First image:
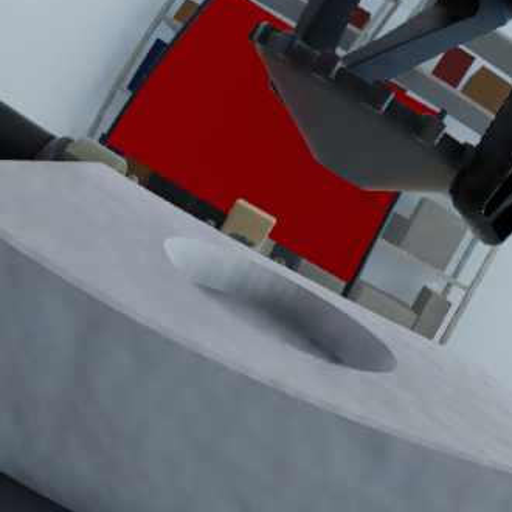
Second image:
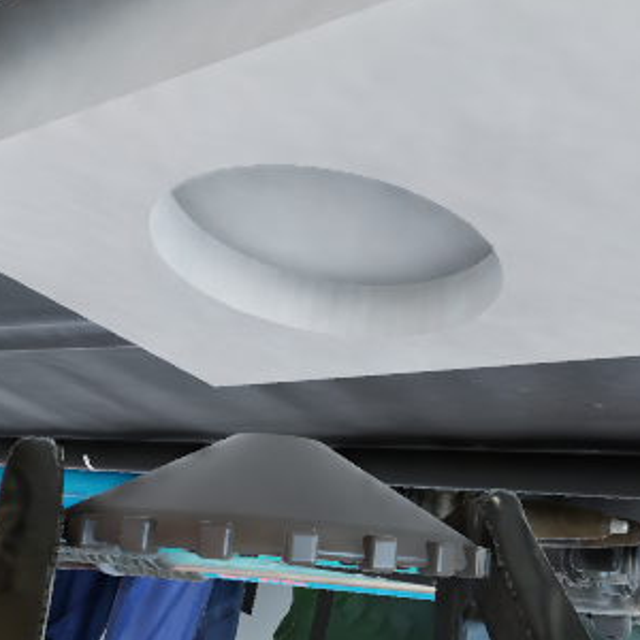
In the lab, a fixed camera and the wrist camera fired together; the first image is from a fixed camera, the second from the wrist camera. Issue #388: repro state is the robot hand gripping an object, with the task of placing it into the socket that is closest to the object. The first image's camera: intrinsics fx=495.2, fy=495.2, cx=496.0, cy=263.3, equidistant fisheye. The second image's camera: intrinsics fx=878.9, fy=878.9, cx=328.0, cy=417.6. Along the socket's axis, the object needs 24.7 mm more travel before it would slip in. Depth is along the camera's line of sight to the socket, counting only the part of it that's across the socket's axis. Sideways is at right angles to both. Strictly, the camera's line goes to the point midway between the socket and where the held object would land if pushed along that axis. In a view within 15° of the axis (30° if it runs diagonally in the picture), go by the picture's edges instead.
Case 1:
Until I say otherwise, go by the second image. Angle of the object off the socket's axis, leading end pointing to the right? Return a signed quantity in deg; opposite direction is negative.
-5.3

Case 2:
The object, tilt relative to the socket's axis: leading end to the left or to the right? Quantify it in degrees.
left, 5.3 degrees

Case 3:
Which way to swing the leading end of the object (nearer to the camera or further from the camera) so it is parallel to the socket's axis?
further

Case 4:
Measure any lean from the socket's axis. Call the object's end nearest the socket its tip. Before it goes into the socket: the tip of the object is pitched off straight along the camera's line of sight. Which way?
Toward the lens
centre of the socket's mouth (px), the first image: (282, 300)
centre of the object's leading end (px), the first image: (341, 174)
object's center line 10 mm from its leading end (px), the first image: (371, 126)
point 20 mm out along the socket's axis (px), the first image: (336, 201)
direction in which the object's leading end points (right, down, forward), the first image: [-0.54, 0.84, 0.08]
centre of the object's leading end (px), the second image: (277, 440)
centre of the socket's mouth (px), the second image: (324, 266)
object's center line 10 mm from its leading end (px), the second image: (270, 519)
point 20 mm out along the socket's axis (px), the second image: (299, 407)
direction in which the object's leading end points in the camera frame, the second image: [0.08, -0.98, 0.16]
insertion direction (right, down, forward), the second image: [0.16, -0.95, 0.28]
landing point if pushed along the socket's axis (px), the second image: (310, 263)
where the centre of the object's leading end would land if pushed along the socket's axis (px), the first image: (275, 295)
